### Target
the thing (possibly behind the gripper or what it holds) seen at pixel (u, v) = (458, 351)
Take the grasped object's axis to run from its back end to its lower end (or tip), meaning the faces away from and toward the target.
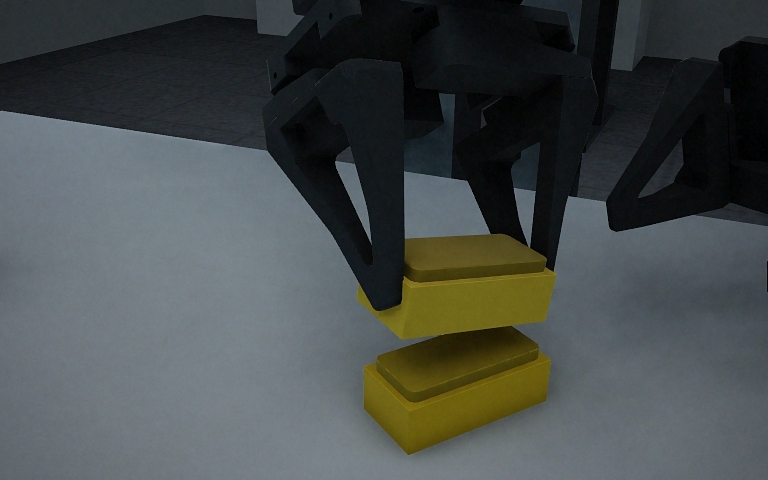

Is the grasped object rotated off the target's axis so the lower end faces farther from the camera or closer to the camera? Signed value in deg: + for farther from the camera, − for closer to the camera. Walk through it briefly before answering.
If it were straight, the grasped object would be seen about 61° from end-on
It's seen about 66° from end-on
Its back end leans 66 - 61 = 5° farther from the camera, so its lower end points closer to the camera
Answer: -5
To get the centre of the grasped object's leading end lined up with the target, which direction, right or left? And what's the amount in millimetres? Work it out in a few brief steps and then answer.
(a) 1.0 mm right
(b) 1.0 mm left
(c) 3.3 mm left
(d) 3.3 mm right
Lower end at (452, 310), target at (458, 351)
Gap along the axis ≈ 16.3 mm
Pushed straight on, it lands at (450, 348)
Its miss has a component of 9.0 px left
Scale that way ≈ 2.7 px/mm
Offset = 9.0 / 2.7 = 3.3 mm
Answer: d
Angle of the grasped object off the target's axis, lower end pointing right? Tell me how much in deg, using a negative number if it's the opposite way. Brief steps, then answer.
Lower end at (452, 310)
20 mm back along its center line: (462, 260)
If it were straight, that would be at (454, 261)
The difference has a component of 7.8 px right
At about 2.82 px/mm, that's 7.8 / 2.82 = 2.8 mm
Its back end leans asin(2.8 / 20) = 8° that way, so its lower end points left
Answer: -8
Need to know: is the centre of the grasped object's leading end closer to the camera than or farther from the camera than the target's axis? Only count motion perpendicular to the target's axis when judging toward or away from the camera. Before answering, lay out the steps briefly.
Lower end at (452, 310), target at (458, 351)
Gap along the axis ≈ 16.3 mm
Pushed straight on, it lands at (450, 348)
Its miss has a component of 2.5 px farther from the camera
Scale that way ≈ 1.44 px/mm
Offset = 2.5 / 1.44 = 1.7 mm
Answer: Farther
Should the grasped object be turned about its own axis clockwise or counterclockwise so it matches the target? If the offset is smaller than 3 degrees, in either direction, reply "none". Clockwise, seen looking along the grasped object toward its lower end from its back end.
none
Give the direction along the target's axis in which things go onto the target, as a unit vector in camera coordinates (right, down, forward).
[-0.01, 0.91, 0.42]
